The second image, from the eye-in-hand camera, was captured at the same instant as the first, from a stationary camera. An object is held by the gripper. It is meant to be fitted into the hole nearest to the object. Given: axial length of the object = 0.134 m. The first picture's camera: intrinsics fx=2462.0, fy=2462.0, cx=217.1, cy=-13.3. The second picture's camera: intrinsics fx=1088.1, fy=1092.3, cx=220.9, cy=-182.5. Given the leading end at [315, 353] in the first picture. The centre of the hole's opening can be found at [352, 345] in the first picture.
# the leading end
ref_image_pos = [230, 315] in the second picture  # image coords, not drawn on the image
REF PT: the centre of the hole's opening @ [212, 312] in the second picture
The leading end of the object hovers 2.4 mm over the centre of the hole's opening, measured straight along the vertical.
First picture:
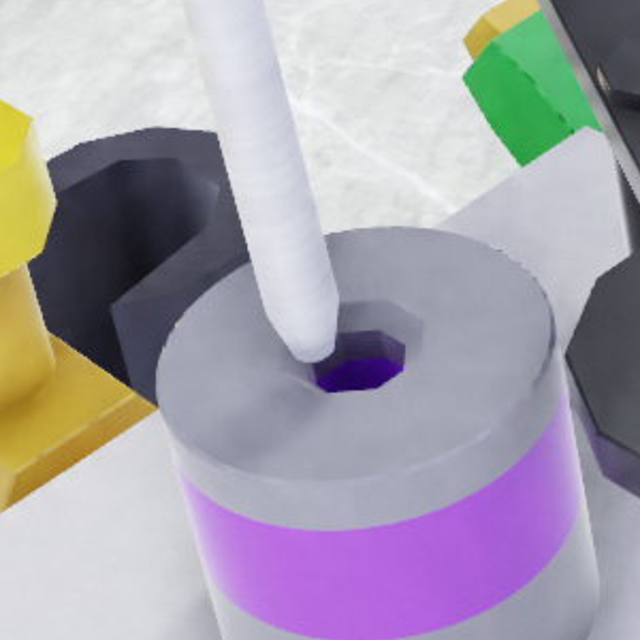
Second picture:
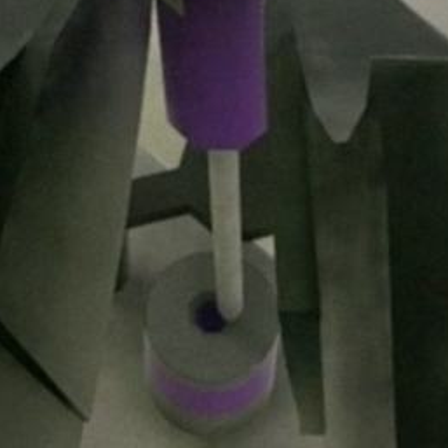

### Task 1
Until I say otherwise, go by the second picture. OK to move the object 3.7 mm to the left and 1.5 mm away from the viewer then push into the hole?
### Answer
Not yet. Tilt the object's rear end 3 degrees to the right and 3 degrees away from the viewer, pivoting on its leading end. Then make that move, and push it straight in.
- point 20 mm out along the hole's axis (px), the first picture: [298, 105]
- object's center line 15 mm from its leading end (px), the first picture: [265, 165]
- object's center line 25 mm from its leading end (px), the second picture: [227, 251]
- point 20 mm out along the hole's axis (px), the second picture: [215, 259]
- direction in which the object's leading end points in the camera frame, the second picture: [0.03, 0.77, 0.64]
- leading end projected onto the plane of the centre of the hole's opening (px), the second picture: [229, 321]
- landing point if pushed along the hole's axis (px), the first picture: [321, 380]

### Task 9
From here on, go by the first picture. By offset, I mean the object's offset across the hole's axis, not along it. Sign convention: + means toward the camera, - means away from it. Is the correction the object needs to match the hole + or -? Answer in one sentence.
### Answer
The correction is -.

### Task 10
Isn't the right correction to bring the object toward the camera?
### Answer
No
